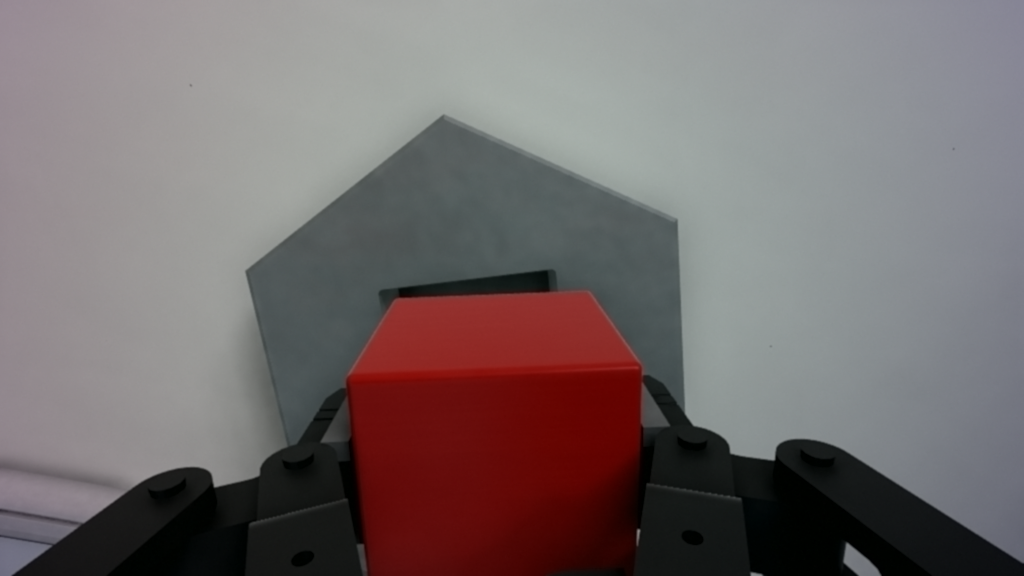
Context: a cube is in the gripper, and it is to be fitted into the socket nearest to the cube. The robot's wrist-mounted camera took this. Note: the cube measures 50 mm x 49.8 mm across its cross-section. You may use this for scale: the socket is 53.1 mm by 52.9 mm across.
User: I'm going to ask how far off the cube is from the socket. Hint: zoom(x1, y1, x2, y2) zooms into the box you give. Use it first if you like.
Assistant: zoom(310, 136, 750, 576)
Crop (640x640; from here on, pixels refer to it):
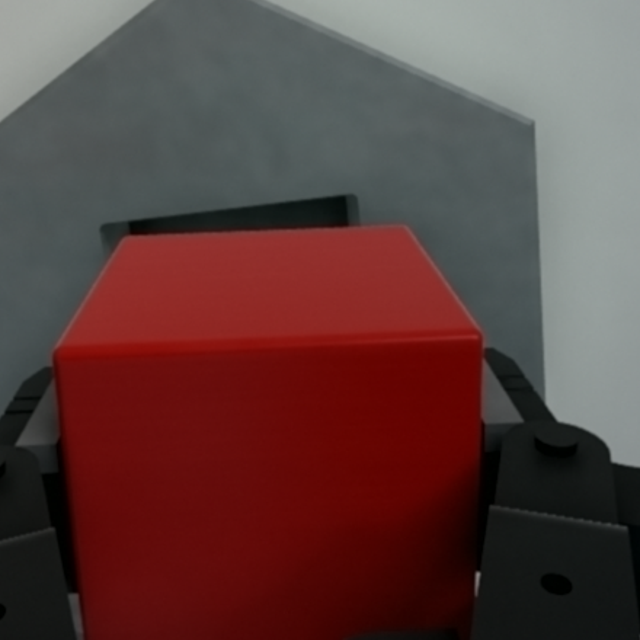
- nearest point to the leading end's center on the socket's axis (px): (241, 379)

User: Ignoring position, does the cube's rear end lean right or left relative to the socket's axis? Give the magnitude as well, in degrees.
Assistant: 0°
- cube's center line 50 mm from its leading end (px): (276, 532)
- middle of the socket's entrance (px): (244, 329)
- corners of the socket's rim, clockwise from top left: (98, 224), (357, 193), (379, 425), (140, 455)

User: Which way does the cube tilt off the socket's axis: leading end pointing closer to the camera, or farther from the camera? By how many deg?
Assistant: 0°
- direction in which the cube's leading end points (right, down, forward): [-0.04, -0.25, 0.97]
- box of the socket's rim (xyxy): [98, 193, 379, 455]
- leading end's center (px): (271, 361)

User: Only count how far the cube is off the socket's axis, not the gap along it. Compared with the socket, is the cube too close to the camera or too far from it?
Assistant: Too close

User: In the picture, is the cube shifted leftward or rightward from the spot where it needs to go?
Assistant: It's shifted rightward.

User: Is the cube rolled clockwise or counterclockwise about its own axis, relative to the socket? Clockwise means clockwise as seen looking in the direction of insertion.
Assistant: clockwise
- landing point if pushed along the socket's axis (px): (269, 313)
